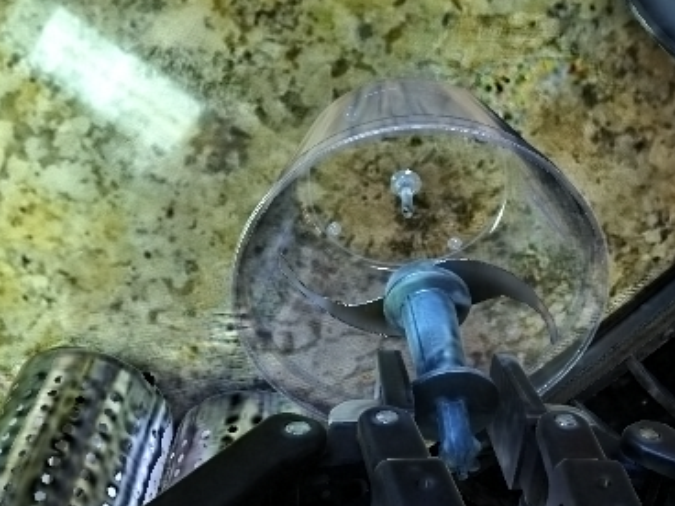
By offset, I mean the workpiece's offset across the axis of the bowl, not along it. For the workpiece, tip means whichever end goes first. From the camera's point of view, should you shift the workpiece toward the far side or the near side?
The far side

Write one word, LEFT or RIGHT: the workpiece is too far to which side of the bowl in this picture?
RIGHT
